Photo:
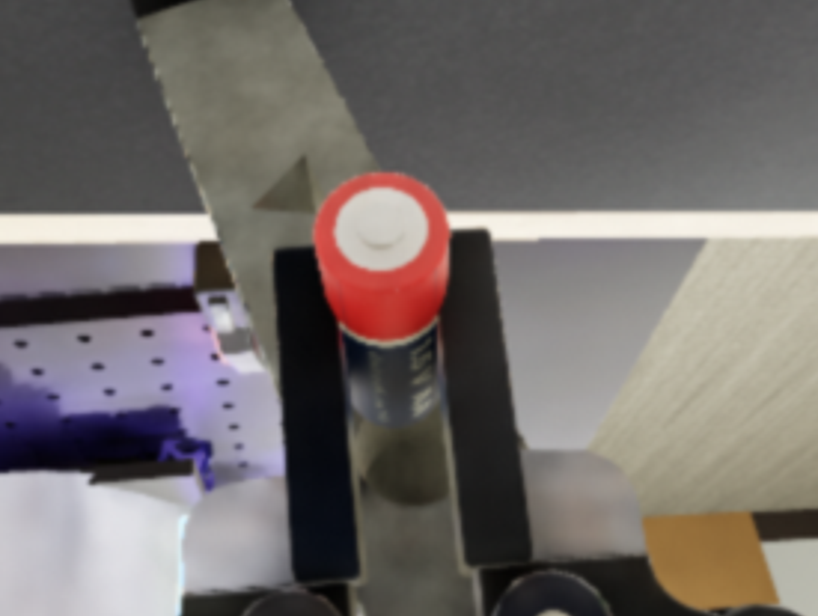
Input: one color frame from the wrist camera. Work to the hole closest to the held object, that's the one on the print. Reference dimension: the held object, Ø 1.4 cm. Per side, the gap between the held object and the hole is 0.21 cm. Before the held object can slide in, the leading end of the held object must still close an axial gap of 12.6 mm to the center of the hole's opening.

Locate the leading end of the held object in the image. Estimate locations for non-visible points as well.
x=394, y=383

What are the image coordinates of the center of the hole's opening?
x=413, y=447

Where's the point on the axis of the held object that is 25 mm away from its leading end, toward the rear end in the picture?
x=388, y=319

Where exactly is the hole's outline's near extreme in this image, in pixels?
x=419, y=506

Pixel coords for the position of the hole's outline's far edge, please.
x=408, y=393

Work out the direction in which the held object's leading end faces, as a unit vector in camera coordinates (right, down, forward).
[0.06, 0.48, 0.87]

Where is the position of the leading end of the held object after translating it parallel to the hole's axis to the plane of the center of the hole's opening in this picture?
x=397, y=416

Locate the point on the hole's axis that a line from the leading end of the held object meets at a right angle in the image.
x=410, y=415

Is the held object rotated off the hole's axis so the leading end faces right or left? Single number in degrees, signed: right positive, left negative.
-0.5

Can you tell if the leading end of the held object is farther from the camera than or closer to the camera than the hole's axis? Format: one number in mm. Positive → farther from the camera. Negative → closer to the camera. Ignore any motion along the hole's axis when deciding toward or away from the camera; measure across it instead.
5

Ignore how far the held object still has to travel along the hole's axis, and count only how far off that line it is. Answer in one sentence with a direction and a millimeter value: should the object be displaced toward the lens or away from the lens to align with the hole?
It should be displaced 5 mm toward the lens.

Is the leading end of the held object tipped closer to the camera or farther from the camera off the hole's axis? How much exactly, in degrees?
6.2° farther

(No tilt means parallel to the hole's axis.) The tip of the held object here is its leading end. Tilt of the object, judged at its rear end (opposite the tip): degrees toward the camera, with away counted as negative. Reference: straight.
6.2°
